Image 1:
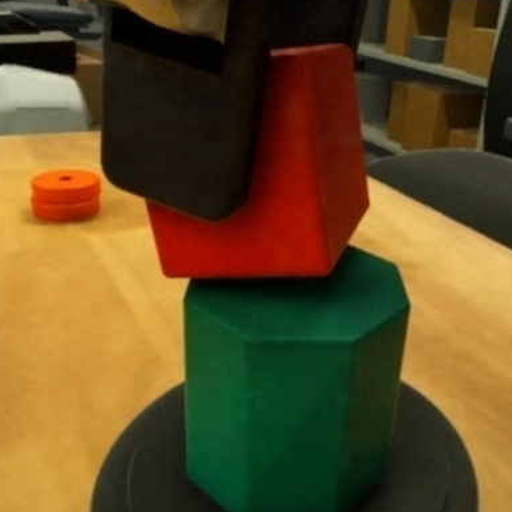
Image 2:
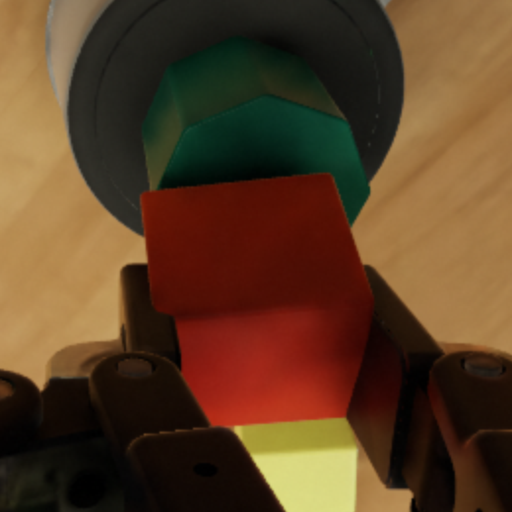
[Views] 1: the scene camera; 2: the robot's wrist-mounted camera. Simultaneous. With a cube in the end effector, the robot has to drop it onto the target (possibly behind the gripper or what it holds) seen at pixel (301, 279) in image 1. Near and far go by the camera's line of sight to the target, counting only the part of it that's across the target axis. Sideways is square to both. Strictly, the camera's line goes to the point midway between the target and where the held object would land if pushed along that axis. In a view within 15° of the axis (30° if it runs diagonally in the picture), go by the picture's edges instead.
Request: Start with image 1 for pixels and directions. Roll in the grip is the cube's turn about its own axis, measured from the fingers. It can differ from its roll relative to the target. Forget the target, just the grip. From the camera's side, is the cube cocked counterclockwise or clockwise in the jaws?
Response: counterclockwise
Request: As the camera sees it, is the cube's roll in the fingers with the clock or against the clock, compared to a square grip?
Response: against the clock
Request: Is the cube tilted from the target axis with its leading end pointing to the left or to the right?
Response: Right
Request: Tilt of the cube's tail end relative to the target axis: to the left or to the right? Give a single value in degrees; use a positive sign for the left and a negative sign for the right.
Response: 11.3
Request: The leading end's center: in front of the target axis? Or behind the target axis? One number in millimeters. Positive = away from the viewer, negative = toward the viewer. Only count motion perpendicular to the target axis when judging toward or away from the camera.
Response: 7.0
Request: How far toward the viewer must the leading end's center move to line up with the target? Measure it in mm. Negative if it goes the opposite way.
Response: 7.0
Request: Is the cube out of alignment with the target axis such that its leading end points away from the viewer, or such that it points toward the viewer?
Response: Toward
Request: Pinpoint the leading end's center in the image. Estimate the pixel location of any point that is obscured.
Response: (278, 240)
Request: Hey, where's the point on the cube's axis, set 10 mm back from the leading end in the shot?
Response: (269, 188)
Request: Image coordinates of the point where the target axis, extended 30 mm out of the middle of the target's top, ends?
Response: (311, 109)
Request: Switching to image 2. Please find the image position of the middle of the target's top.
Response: (260, 197)
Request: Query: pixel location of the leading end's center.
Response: (235, 240)
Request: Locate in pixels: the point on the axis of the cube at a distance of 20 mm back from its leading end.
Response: (251, 316)
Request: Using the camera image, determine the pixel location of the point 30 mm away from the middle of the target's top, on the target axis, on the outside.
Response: (292, 279)
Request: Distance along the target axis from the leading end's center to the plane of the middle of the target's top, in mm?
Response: 4.0 mm
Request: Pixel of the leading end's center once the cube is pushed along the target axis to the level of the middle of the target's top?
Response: (232, 230)
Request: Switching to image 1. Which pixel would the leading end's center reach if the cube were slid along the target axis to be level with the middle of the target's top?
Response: (277, 260)
